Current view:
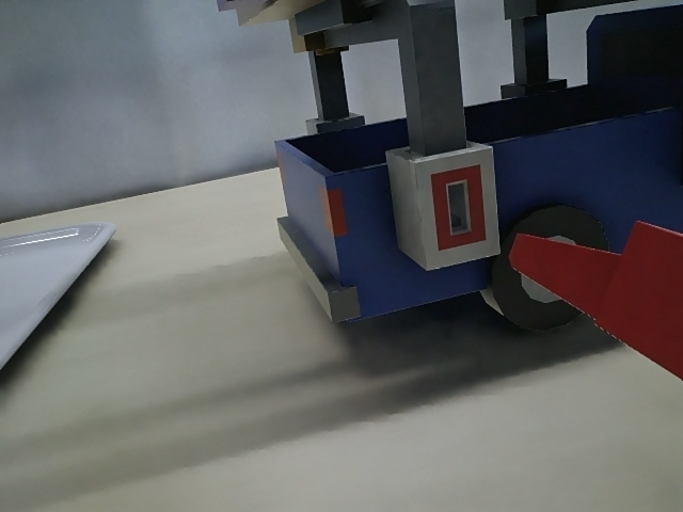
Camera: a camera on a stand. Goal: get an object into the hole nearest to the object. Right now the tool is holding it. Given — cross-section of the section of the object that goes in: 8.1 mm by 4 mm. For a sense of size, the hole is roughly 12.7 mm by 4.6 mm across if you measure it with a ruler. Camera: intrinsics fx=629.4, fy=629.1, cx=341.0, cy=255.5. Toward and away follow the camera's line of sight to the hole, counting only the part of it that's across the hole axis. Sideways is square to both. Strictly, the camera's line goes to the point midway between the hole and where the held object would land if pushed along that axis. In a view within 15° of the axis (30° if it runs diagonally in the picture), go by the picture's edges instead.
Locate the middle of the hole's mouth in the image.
(459, 208)
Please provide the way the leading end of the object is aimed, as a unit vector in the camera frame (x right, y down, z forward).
[-0.22, -0.28, 0.93]
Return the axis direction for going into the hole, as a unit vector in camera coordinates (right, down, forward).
[-0.23, -0.28, 0.93]
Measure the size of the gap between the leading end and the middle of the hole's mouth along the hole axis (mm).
31.5 mm
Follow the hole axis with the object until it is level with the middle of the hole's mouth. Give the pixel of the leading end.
(458, 215)
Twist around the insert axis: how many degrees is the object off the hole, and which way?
26°, clockwise
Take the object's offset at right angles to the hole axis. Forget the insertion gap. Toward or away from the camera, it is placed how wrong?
Too far away from the camera
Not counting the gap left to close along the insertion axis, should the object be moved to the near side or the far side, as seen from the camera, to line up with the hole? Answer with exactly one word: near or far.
near
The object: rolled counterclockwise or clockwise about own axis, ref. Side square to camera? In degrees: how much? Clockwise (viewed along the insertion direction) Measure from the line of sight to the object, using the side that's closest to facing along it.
Counterclockwise, 12°
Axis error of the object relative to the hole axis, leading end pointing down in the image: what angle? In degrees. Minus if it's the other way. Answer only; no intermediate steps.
0
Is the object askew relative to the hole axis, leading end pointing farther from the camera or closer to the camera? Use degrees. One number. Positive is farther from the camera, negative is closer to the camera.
0
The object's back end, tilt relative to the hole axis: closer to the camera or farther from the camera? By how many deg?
0°
